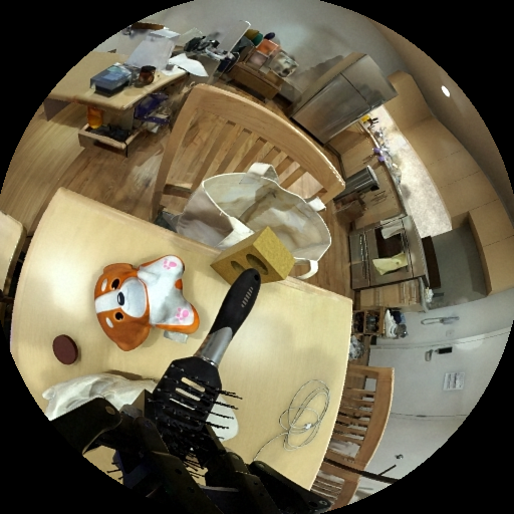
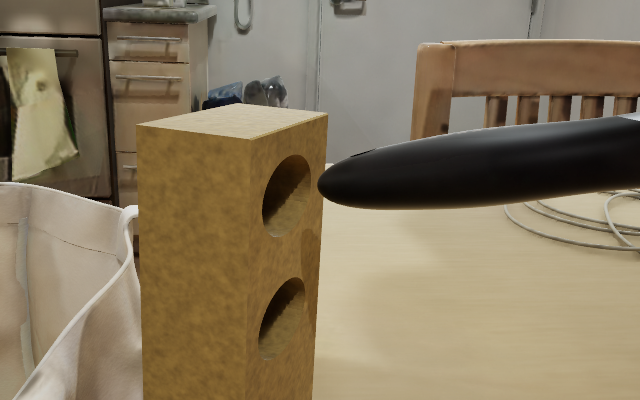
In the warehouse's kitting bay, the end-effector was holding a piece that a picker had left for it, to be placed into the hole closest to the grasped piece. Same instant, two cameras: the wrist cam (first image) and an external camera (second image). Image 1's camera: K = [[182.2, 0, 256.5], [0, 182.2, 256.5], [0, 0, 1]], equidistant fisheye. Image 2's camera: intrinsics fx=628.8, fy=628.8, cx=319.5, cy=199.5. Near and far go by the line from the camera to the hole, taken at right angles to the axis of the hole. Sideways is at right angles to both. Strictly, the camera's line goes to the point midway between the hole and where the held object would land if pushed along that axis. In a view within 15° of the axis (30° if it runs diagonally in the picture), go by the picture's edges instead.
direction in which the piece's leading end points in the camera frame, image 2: [-0.92, 0.09, 0.38]
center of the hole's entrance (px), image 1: (257, 264)
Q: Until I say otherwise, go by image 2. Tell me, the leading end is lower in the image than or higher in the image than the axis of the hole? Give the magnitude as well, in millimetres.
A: higher, 4 mm
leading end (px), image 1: (256, 270)
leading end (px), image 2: (319, 185)
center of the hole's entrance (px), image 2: (288, 195)
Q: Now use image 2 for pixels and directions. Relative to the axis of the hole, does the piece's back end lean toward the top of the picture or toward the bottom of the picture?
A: up
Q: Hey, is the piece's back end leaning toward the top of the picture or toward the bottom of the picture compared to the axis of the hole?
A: up
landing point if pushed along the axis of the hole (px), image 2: (291, 180)
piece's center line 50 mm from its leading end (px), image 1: (237, 305)
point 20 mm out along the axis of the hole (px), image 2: (355, 205)
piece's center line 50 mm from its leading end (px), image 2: (503, 164)
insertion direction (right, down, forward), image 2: [-0.93, -0.15, 0.33]
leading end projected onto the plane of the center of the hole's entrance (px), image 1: (260, 265)
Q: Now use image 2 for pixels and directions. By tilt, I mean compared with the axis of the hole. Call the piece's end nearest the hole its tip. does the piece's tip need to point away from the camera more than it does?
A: no
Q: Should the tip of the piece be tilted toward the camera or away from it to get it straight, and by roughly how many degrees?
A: Toward the camera, 3.5°
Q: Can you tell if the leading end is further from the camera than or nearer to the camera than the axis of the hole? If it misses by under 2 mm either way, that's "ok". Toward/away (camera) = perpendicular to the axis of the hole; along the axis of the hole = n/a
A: ok
